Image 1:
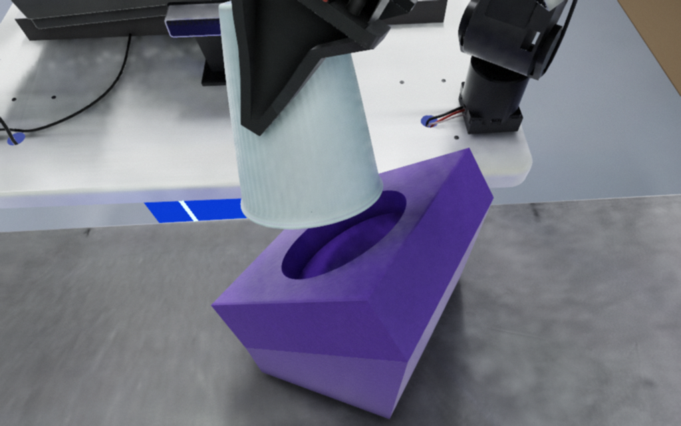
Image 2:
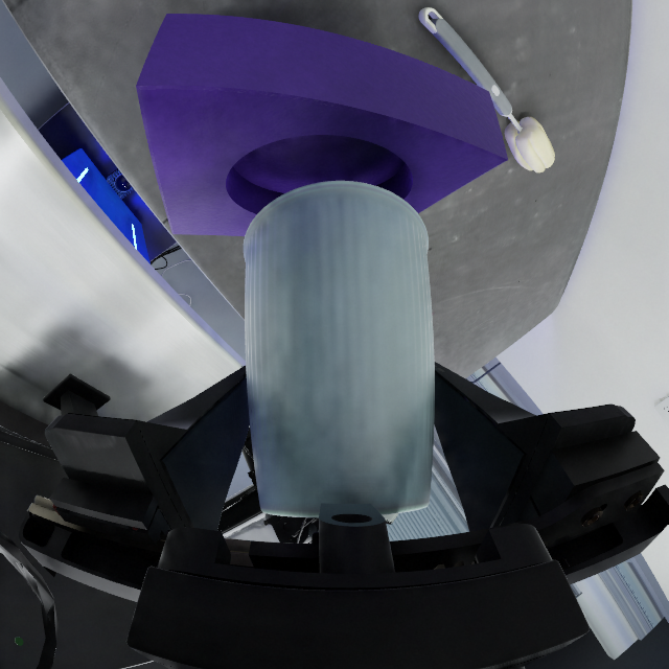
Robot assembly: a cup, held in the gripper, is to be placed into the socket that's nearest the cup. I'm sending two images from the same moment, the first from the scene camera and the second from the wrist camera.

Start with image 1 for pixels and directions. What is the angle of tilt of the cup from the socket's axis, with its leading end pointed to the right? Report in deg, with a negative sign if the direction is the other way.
-21
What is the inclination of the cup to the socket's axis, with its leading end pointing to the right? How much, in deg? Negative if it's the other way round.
-21
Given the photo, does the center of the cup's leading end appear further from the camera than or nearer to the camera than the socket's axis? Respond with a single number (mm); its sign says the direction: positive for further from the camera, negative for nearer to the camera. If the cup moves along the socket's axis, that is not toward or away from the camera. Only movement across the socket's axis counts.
-7
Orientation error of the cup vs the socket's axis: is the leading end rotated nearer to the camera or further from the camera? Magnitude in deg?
further, 13°
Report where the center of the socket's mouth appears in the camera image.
(342, 231)
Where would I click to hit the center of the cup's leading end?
(312, 193)
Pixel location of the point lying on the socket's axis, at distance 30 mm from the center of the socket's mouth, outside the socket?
(317, 192)
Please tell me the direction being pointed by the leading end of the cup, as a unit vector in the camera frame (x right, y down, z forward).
[0.13, 0.87, 0.48]
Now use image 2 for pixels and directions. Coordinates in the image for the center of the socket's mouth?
(318, 189)
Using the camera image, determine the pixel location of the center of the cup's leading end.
(335, 253)
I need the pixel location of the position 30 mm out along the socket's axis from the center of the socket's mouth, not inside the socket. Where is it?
(318, 247)
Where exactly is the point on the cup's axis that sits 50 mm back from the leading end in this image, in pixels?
(339, 356)
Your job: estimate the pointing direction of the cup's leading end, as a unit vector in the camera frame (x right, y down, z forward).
[-0.03, -0.89, 0.45]
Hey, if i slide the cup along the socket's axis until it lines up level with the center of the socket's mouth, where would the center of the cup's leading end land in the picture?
(333, 187)
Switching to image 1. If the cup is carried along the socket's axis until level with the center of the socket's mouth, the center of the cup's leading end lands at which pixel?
(340, 236)
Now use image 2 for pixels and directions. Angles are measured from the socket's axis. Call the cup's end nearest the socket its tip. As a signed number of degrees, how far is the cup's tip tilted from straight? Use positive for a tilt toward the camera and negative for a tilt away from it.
-24°
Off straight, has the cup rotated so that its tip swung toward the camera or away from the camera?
Away from the camera
